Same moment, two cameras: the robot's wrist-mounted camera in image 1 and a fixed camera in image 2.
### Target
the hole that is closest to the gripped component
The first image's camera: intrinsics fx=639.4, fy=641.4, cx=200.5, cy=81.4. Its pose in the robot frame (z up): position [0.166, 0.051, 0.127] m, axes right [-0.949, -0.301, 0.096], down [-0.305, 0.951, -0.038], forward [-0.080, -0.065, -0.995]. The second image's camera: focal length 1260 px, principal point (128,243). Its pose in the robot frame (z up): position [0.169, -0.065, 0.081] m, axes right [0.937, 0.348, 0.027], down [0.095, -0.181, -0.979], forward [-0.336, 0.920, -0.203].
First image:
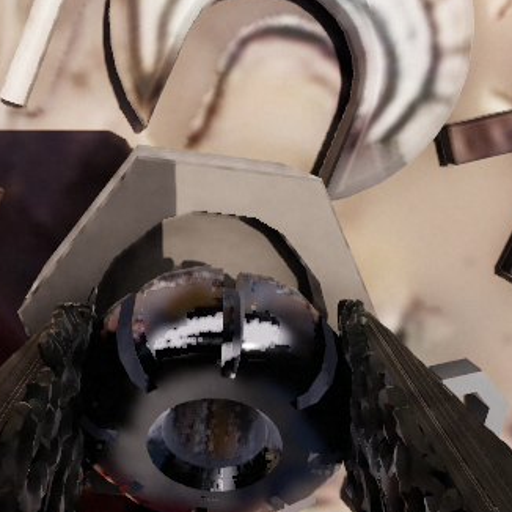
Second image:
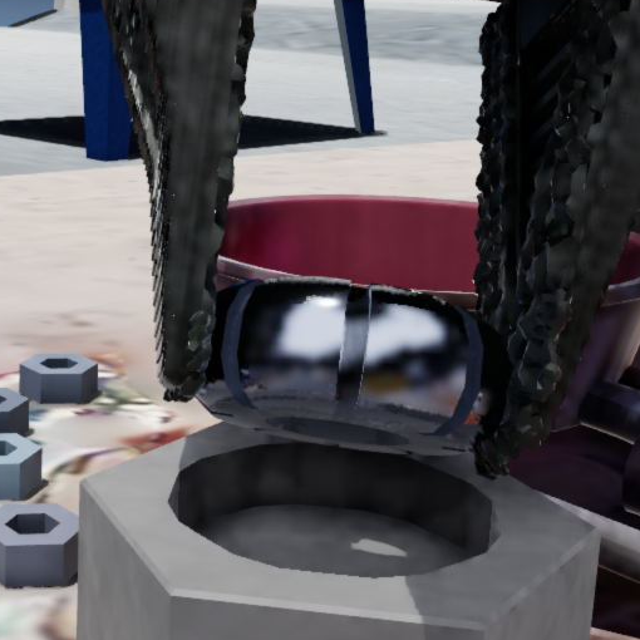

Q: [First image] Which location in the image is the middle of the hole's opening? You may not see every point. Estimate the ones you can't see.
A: (209,332)
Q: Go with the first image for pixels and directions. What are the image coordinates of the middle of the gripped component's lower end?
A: (215,354)
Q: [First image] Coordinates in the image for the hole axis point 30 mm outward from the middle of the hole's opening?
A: (236,418)
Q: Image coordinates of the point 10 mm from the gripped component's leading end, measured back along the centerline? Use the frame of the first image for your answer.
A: (214,410)
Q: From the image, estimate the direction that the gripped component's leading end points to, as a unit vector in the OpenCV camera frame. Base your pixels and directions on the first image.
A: [0.03, -0.41, 0.91]
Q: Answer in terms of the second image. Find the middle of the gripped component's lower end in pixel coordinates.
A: (336,431)
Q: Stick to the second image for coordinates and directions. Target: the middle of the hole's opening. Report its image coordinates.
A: (331,501)
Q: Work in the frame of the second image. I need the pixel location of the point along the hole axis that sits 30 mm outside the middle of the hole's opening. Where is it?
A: (346,268)
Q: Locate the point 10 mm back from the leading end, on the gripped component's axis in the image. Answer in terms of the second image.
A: (346,352)
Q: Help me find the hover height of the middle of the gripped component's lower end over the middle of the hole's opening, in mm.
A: 9
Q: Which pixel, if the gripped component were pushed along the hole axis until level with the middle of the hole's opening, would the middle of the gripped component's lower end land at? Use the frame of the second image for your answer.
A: (332,501)
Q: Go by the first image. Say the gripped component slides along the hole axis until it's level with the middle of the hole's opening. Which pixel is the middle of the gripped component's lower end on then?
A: (209,333)
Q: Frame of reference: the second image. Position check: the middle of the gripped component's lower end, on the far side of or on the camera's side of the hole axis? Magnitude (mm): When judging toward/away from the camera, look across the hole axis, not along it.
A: 0 mm
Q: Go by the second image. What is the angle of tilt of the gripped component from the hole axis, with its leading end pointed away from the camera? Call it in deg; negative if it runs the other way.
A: -27
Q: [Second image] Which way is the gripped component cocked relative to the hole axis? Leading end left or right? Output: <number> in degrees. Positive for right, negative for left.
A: -3
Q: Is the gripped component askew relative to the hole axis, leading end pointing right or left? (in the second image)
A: Left
